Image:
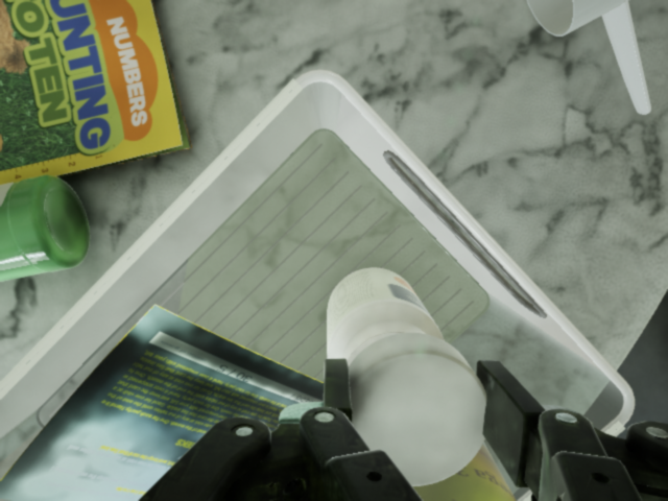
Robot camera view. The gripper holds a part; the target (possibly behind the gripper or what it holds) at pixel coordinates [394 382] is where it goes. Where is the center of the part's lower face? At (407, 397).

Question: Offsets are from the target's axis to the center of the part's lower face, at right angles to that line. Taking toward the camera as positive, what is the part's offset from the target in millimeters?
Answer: 4 mm
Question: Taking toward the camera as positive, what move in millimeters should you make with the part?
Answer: -4 mm
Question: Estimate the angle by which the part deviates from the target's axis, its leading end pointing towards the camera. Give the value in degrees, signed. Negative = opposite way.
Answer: 1
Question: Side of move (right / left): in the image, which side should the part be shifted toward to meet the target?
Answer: Left
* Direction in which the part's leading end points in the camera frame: [-0.03, -0.19, 0.98]
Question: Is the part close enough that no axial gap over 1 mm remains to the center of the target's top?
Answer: No
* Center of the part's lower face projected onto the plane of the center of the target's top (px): (398, 371)
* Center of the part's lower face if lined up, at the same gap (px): (402, 408)
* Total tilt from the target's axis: 1°
